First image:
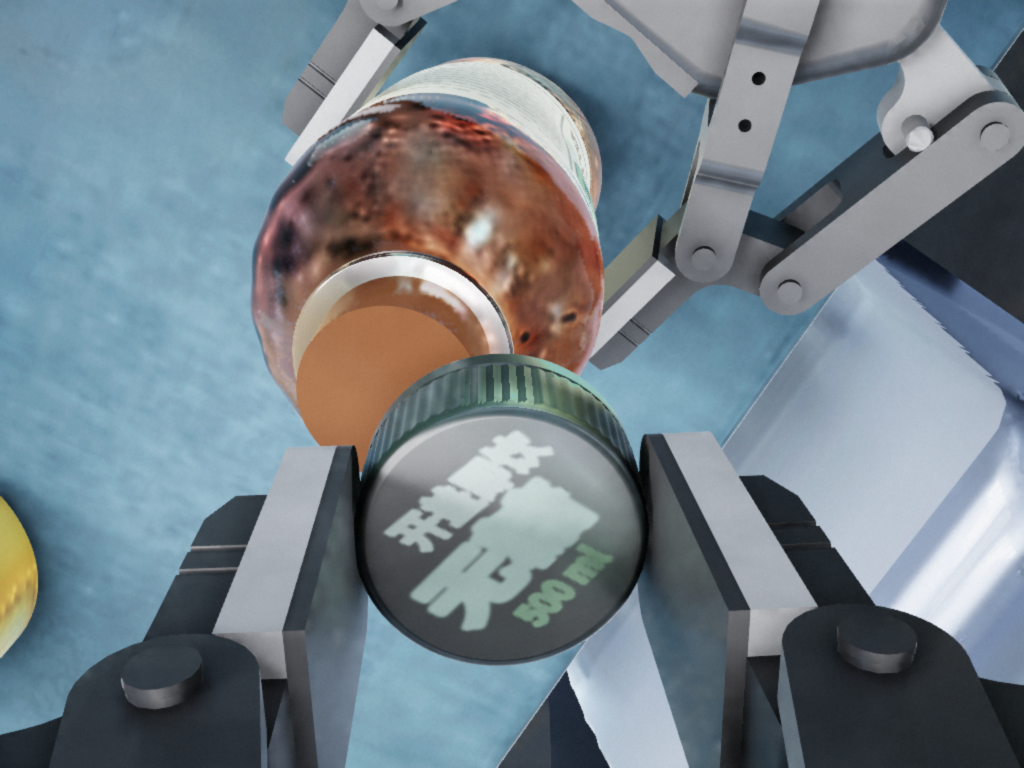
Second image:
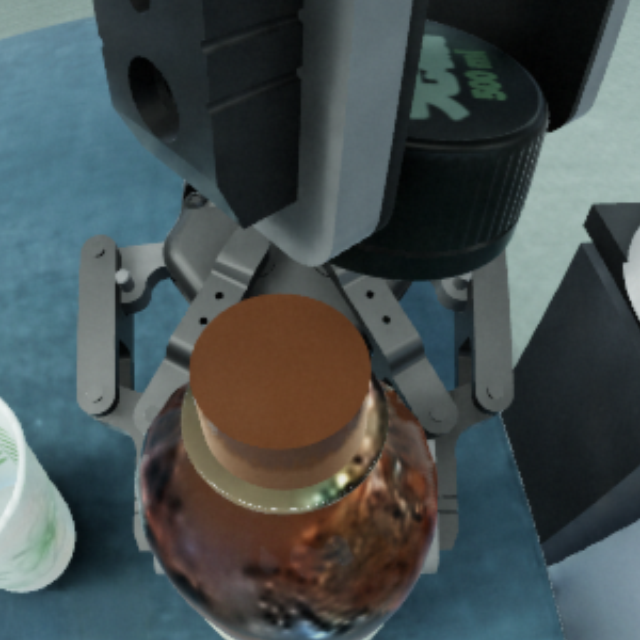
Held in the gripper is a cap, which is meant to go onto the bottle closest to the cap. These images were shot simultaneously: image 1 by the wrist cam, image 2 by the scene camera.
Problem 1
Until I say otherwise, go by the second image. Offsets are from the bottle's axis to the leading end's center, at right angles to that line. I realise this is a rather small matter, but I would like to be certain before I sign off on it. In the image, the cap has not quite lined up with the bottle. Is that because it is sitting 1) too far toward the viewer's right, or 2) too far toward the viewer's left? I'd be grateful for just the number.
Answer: 1

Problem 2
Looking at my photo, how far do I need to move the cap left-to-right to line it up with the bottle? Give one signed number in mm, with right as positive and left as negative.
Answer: -11.7 mm

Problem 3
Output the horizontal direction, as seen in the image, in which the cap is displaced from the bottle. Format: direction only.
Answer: right

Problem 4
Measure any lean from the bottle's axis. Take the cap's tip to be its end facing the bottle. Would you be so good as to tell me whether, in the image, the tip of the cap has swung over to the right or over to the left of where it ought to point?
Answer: It has swung 2° over to the left.

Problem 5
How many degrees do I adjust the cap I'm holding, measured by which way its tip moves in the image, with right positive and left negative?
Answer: 2°

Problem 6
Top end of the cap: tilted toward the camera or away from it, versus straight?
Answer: Away

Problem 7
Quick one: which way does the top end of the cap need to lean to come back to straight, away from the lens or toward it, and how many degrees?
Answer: Toward the lens, 3°

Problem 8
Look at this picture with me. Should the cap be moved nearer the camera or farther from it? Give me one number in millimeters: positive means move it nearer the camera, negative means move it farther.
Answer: +10.4 mm

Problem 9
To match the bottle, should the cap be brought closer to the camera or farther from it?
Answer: Closer
